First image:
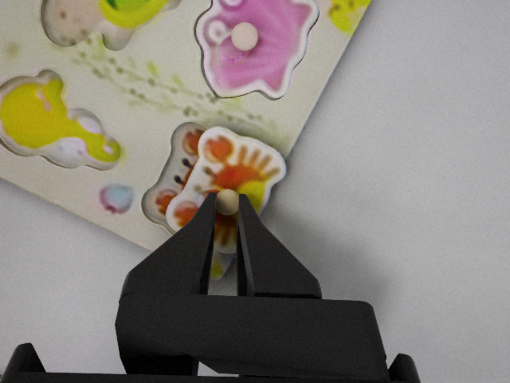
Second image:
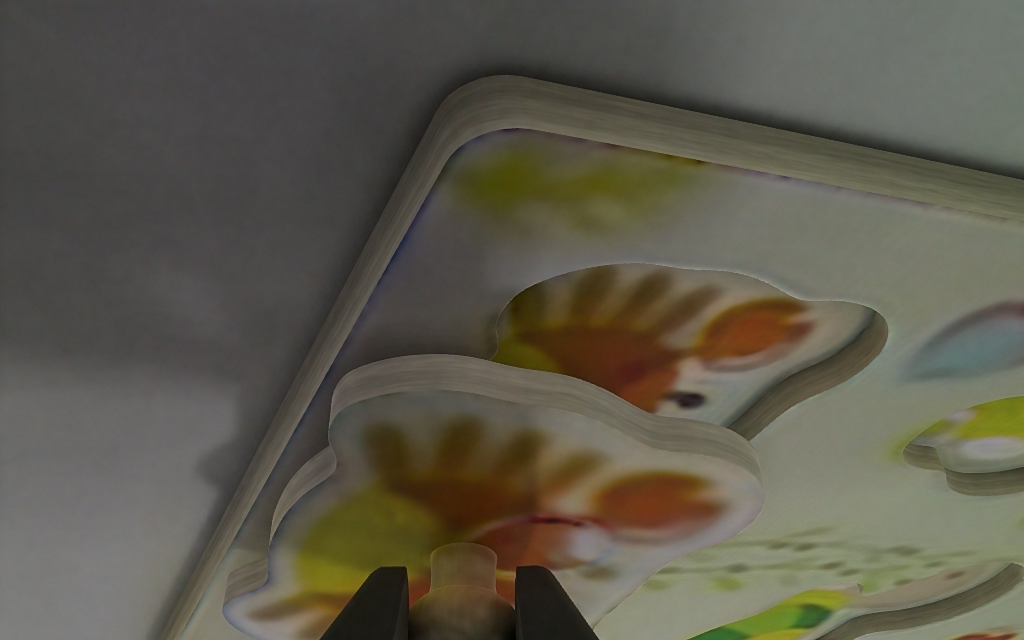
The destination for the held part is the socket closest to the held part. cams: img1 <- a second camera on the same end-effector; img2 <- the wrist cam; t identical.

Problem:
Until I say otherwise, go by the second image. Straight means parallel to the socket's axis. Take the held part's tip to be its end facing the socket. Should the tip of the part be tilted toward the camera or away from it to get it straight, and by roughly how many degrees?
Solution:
Toward the camera, 6.2°
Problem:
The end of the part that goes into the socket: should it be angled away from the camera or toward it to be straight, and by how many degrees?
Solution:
Toward the camera, 6.2°
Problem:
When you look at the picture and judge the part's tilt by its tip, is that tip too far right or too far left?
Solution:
The tip is too far right.
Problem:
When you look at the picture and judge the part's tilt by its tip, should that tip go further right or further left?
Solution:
The tip should go further left.
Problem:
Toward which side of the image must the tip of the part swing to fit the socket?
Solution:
Left
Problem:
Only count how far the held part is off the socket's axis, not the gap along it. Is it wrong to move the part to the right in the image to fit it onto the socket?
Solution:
No
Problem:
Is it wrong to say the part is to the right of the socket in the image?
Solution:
Yes
